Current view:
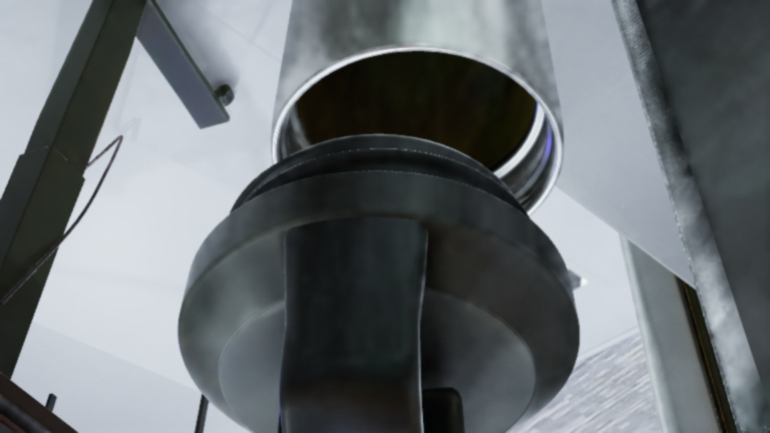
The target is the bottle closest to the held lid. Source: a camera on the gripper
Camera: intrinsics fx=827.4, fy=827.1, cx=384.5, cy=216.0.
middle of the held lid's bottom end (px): (380, 244)
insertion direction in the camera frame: [0.02, -0.74, 0.68]
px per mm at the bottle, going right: 3.9
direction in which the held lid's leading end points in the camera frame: [0.02, -0.69, 0.72]
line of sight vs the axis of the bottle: 43.9°
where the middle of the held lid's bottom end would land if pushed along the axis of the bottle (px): (384, 129)

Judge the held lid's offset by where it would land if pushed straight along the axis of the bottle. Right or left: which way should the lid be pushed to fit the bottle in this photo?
It should be pushed to the right.

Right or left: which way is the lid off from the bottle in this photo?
It's off to the left.

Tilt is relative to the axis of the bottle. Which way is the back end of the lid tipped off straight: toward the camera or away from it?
The back end is tipped toward the camera.

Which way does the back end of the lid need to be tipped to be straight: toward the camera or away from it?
The back end needs to be tipped away from the camera.

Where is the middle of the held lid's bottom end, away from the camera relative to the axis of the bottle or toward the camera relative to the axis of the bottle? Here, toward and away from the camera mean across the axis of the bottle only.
toward
